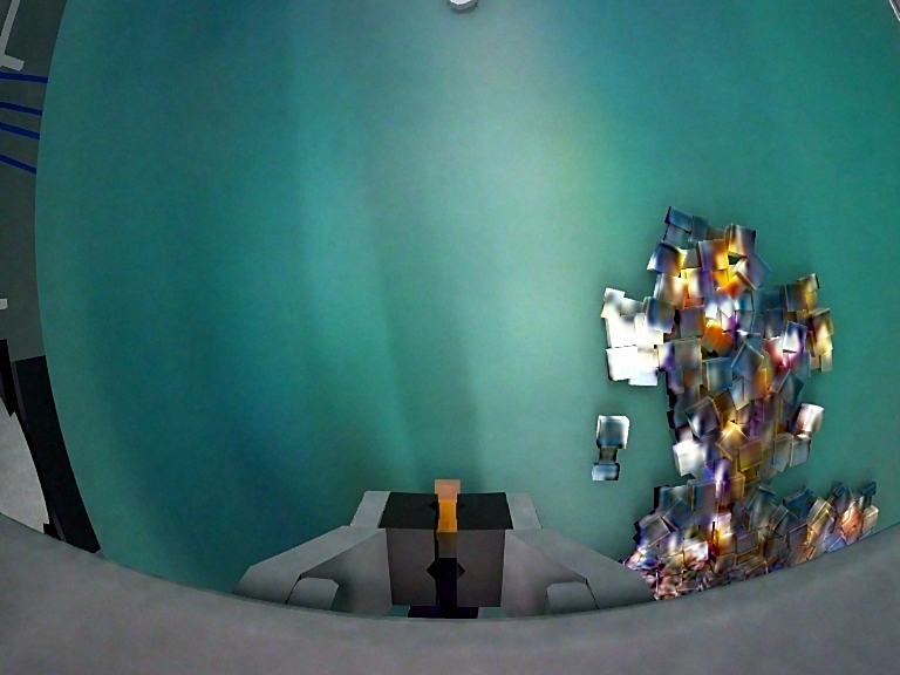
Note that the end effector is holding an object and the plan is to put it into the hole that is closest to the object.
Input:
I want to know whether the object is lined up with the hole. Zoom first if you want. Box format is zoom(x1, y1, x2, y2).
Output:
zoom(340, 450, 530, 640)
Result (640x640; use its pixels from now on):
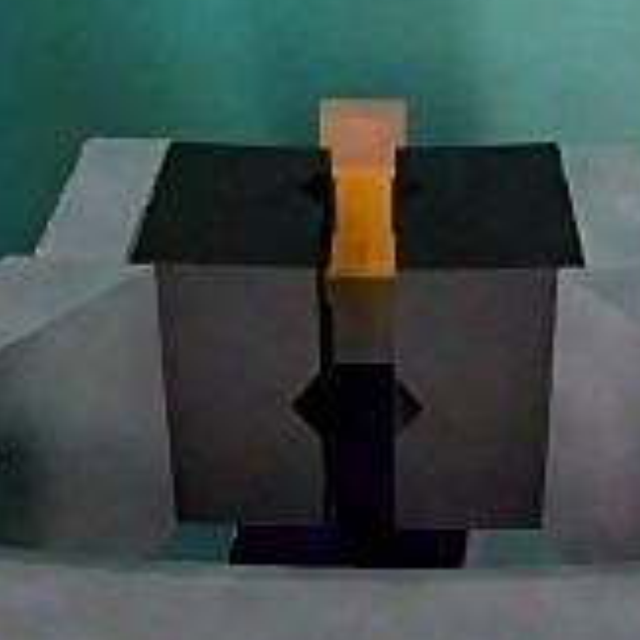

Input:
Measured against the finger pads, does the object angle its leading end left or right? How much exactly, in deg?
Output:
0°

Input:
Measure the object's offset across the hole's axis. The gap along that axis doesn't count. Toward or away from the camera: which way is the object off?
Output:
Away from the camera

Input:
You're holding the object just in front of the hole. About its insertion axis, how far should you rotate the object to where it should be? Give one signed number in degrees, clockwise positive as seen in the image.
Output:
+8°

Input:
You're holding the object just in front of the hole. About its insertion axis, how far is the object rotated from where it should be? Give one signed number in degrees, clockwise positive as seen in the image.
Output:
-8°

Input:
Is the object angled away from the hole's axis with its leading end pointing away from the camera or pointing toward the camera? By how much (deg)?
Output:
Toward, 13°

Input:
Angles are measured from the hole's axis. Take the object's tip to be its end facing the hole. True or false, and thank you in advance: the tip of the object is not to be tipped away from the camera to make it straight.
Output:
False

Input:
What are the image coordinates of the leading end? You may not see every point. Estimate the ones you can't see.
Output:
(364, 343)

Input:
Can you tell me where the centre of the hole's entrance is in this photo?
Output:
(372, 525)

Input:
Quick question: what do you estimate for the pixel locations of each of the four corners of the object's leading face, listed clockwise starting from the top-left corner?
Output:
(325, 323), (406, 323), (406, 363), (321, 363)

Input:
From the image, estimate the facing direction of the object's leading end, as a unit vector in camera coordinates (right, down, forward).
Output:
[0.01, 0.98, 0.18]

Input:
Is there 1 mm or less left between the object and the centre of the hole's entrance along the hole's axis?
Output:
No

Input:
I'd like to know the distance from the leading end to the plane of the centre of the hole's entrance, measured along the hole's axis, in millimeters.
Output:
13.5 mm

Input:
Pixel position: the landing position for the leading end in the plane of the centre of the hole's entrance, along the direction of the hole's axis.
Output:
(368, 457)

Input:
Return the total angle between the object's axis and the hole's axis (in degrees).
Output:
13°
